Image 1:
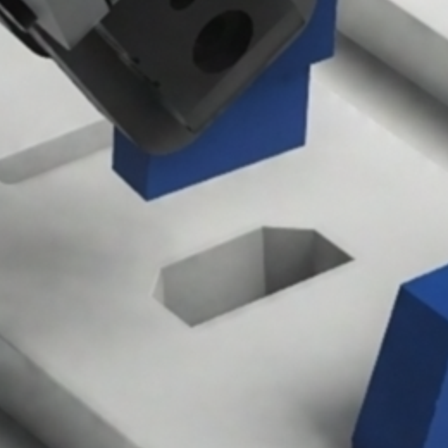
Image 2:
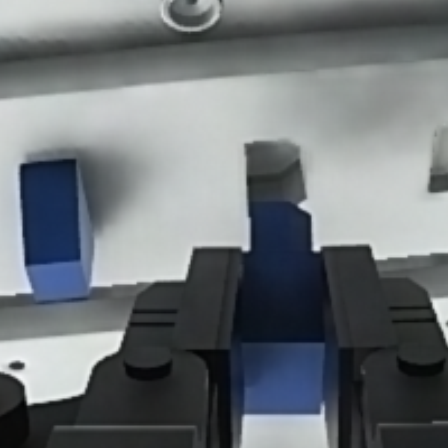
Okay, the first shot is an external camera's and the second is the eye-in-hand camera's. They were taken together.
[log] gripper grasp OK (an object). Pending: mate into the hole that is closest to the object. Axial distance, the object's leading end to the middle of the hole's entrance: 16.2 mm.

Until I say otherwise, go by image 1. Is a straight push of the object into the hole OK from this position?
No. Tilt the object's rear end 5 deg left and 4 deg to the far side, pivoting on its leading end. Move the object 4 mm right and 4 mm to the far side. Then guide it straight in.
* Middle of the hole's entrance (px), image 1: (242, 268)
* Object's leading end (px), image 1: (199, 147)
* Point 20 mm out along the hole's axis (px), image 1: (234, 88)
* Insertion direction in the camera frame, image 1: [0.03, 0.86, 0.50]
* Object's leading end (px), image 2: (280, 236)
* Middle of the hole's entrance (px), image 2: (277, 179)
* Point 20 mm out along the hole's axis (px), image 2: (292, 275)
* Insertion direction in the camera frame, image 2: [-0.10, -0.76, 0.64]
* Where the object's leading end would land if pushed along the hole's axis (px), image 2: (268, 159)
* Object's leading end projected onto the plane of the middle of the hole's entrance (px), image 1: (206, 293)
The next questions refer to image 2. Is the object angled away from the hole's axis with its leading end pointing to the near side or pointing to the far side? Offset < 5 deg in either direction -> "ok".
ok
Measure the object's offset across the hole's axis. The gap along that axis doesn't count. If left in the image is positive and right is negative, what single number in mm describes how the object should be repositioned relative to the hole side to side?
-1 mm
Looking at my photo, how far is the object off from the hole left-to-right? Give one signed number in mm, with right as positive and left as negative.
-1 mm
